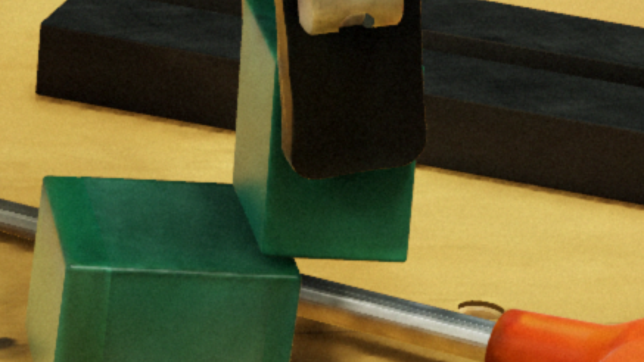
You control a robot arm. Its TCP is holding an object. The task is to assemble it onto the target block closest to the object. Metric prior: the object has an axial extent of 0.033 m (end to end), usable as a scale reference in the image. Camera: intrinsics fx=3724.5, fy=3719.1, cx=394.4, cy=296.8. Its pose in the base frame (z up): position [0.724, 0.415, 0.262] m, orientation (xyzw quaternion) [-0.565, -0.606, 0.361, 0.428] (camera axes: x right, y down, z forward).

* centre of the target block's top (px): (169, 222)
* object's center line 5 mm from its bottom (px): (321, 195)
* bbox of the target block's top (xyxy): [41, 172, 304, 274]
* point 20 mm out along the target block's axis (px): (181, 104)
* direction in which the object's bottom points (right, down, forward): [-0.12, 0.92, 0.37]
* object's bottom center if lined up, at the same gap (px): (170, 219)
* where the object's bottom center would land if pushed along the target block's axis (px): (317, 226)
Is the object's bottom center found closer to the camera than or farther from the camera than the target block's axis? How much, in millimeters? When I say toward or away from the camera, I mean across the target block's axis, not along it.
5.0 mm farther
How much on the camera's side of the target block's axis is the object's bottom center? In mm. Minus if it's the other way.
-5.0
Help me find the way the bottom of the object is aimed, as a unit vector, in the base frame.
[0.00, -0.01, -1.00]
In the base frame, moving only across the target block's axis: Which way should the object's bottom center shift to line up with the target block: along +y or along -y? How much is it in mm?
23.5 mm -y
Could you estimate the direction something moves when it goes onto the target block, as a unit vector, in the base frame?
[0.00, 0.00, -1.00]
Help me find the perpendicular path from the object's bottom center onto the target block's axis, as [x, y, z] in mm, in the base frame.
[4.9, -23.5, 0.0]
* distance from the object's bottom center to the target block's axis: 24.0 mm
